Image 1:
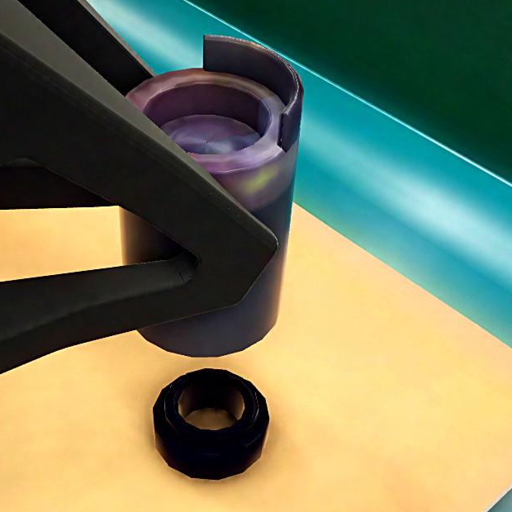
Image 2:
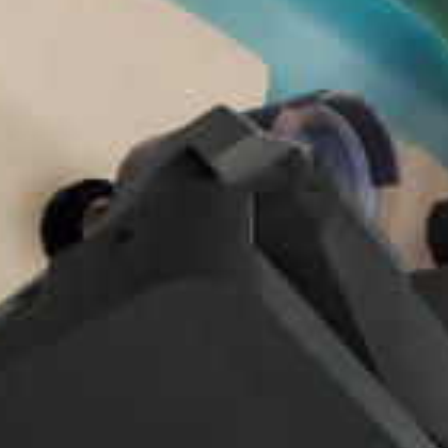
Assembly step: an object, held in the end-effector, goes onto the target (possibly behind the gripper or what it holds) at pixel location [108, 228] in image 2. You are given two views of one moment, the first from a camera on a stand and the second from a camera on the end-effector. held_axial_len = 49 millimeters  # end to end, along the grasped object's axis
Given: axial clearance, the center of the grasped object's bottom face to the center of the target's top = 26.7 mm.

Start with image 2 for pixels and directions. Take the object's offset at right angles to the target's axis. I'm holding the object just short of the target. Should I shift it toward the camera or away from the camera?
I should shift it away from the camera.

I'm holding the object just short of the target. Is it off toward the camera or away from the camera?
It's off toward the camera.

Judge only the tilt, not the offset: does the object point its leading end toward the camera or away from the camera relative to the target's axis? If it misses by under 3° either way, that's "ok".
ok
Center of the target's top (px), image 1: [210, 402]
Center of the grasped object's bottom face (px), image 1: [203, 301]
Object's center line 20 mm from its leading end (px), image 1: [204, 223]
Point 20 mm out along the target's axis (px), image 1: [212, 337]
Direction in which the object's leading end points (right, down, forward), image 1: [-0.04, 0.71, 0.71]
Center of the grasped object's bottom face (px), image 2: [168, 206]
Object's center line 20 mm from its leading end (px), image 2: [234, 194]
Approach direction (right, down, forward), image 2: [-0.62, 0.24, 0.74]
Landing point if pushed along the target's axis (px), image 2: [96, 220]
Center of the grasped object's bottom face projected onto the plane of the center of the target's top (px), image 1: [202, 390]

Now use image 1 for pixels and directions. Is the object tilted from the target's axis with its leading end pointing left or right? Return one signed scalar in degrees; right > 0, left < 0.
-0.5

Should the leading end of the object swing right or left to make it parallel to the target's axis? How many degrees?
0.5° right

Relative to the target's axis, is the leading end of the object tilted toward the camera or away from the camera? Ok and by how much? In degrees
0.9° away
